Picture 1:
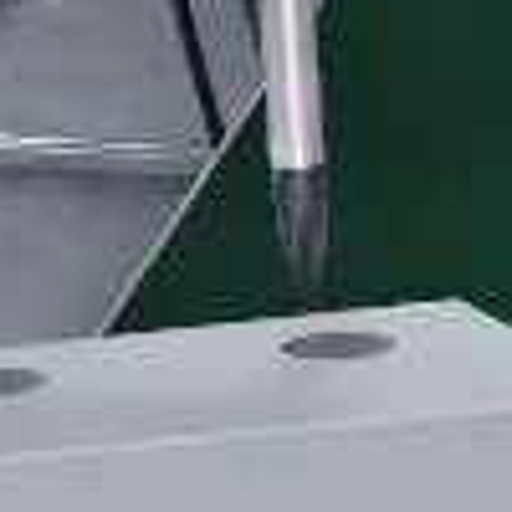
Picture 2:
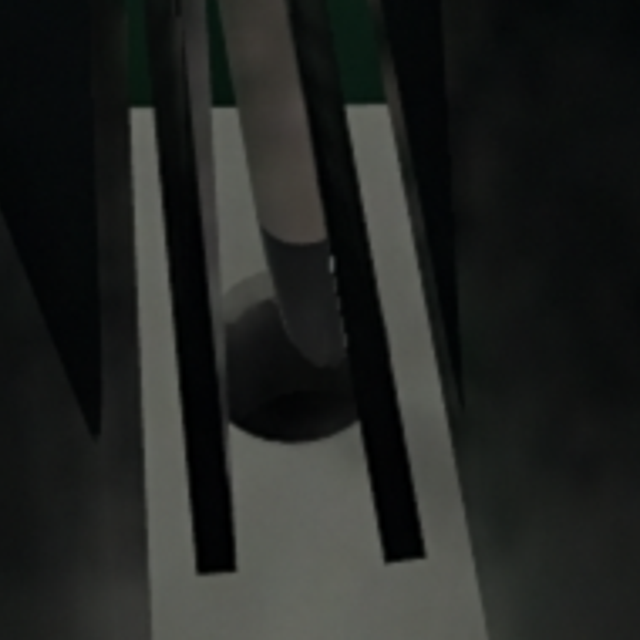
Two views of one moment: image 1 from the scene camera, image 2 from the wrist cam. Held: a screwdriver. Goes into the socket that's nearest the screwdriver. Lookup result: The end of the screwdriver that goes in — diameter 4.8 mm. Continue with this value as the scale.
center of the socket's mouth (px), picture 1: (337, 345)
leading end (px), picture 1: (308, 309)
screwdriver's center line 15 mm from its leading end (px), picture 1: (298, 153)
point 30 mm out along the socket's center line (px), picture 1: (314, 36)
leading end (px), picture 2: (327, 359)
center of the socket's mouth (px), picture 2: (293, 351)
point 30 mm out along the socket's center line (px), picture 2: (242, 3)
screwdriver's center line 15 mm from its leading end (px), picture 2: (301, 187)
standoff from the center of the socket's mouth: 4.4 mm
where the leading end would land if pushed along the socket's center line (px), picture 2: (332, 403)
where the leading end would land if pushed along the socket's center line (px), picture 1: (312, 354)
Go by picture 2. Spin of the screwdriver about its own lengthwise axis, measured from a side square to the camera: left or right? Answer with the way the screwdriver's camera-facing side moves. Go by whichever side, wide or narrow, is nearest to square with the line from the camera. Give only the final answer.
left
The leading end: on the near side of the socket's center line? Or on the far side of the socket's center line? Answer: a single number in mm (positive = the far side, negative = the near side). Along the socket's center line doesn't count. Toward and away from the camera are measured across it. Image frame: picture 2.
-3.4
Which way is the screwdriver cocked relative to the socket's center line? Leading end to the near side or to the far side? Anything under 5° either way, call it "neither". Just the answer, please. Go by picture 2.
neither
